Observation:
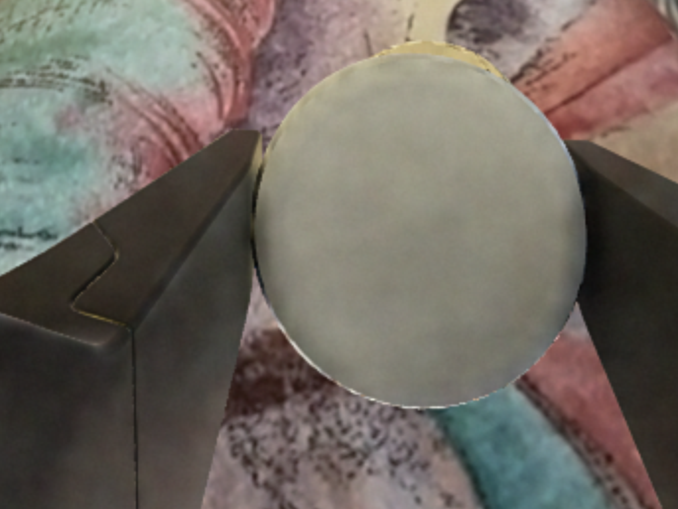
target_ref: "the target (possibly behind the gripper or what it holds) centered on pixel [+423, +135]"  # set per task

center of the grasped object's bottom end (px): [411, 212]
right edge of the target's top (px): [521, 132]
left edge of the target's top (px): [330, 138]
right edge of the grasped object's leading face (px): [569, 204]
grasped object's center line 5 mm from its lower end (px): [416, 221]
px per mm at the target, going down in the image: 5.7

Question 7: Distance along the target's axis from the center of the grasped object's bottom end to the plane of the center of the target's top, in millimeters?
Can't tell exactly when looking along the axis: about 33 to 48 mm. A side view would help.
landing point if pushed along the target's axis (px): [431, 229]
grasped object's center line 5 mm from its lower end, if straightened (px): [408, 209]

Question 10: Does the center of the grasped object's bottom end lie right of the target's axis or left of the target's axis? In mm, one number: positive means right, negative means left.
0.3

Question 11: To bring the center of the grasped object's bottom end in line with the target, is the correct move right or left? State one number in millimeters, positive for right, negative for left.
-0.3

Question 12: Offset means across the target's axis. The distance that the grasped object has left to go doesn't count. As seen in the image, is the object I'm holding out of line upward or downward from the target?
downward

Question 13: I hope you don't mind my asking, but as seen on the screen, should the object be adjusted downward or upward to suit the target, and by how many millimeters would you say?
Upward, 15.8 mm

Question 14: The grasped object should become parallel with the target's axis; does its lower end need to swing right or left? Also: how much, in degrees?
10.0 deg right

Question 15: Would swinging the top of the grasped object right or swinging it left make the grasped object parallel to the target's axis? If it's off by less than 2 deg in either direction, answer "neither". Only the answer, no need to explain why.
left

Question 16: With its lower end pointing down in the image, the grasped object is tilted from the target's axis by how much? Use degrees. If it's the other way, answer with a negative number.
-15.3

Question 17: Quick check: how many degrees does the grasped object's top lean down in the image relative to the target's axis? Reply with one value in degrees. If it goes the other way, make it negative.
15.3
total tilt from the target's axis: 18.4 deg
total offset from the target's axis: 15.8 mm
